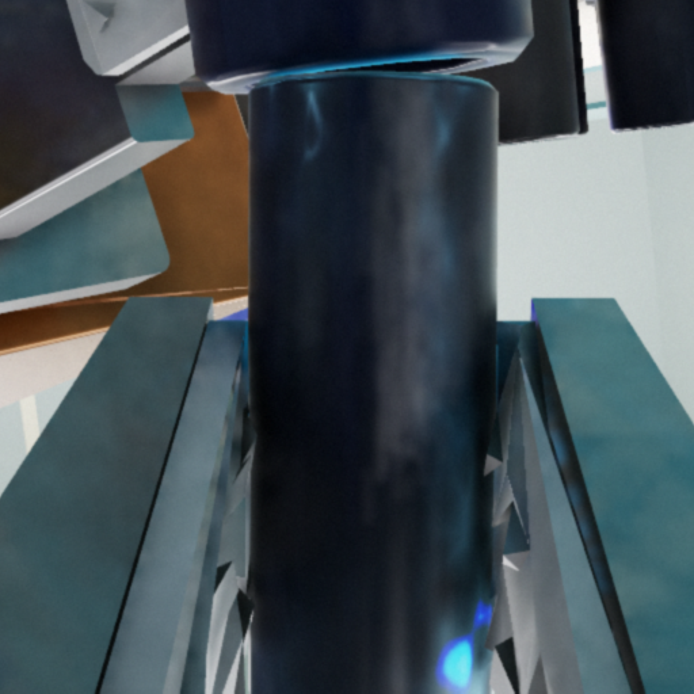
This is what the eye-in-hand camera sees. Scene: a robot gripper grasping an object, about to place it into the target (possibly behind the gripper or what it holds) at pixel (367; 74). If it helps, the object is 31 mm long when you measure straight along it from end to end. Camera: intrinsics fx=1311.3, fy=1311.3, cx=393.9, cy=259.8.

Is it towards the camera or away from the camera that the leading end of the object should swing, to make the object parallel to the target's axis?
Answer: Towards
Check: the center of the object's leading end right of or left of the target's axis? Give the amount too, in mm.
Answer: Right, 0.3 mm
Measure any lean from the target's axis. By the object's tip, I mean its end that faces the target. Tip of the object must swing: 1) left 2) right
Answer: 1
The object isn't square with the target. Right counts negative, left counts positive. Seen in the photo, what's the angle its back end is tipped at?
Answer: 7°
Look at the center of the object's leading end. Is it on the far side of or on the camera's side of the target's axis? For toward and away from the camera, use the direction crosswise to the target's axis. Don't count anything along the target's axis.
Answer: Camera's side
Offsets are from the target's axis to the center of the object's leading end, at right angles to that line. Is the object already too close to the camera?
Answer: Yes
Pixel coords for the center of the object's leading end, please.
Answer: [373, 84]
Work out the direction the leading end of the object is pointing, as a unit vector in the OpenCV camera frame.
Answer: [0.00, -1.00, -0.03]
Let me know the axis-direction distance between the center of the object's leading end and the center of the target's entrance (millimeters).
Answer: 1.1 mm
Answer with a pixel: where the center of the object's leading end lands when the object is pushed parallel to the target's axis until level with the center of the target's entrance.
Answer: [371, 62]
